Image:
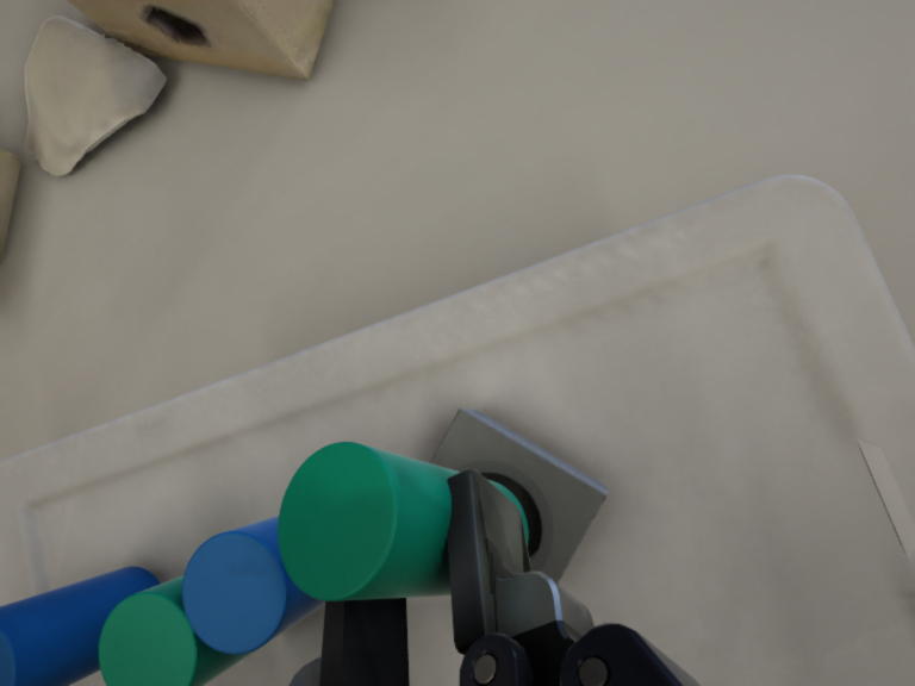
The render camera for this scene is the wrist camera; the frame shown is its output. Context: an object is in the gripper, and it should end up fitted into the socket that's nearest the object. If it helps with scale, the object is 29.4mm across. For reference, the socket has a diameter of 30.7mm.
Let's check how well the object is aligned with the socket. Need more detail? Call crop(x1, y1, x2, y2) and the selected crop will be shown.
crop(300, 326, 660, 686)
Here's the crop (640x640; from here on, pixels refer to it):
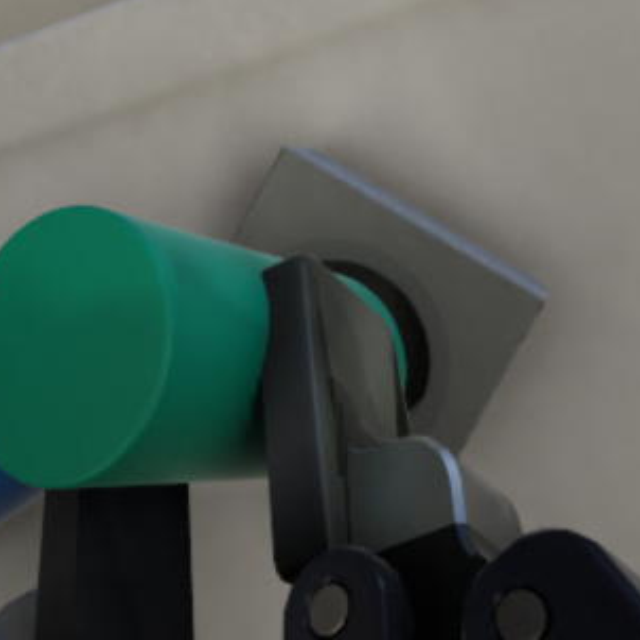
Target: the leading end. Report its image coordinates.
(317, 371)
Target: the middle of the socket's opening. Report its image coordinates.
(333, 356)
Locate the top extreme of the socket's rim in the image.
(333, 259)
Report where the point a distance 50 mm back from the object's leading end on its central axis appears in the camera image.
(111, 347)
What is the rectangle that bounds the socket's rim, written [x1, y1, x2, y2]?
[242, 259, 429, 456]
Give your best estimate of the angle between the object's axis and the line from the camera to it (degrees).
28.2°
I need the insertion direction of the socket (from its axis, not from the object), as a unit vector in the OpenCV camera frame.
[0.23, 0.13, 0.96]
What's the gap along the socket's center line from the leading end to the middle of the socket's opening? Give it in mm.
Hard to tell when looking along the axis: roughly 1 to 20 mm. A look from the side would help.
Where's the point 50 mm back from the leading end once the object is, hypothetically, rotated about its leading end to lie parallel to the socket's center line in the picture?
(226, 449)
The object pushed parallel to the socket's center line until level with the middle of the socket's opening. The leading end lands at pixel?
(332, 359)
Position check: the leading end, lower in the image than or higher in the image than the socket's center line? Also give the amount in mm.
0 mm
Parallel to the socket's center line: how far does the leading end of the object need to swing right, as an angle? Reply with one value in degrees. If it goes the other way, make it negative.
-17.0
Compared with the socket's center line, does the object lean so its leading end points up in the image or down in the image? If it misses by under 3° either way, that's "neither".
Down
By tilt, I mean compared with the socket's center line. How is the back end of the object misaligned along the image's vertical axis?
Tilted up
